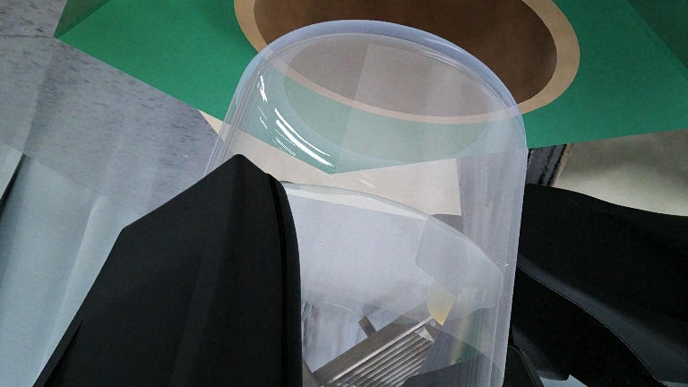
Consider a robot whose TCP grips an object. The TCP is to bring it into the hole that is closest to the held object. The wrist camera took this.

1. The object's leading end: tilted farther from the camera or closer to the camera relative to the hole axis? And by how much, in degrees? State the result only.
11° farther
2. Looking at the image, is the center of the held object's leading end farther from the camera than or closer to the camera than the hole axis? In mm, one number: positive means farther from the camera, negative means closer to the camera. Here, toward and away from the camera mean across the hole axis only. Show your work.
Leading end at (383, 105), hole at (400, 49)
Gap along the axis ≈ 8.0 mm
Pushed straight in, it lands at (393, 60)
Its miss has a component of 11.3 px farther from the camera
Scale that way ≈ 3.11 px/mm
Offset = 11.3 / 3.11 = 3.6 mm
So: +3.6
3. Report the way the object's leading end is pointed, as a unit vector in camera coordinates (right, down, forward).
[0.22, -0.86, 0.46]
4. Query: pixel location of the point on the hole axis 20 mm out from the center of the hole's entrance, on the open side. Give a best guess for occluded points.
(372, 169)
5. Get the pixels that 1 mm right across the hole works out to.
6.5
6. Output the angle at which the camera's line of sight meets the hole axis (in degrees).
61
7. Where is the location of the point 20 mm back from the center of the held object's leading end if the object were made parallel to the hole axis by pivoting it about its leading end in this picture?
(355, 226)
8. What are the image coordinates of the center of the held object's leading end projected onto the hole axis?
(389, 96)
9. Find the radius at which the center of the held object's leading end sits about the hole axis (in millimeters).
3.7
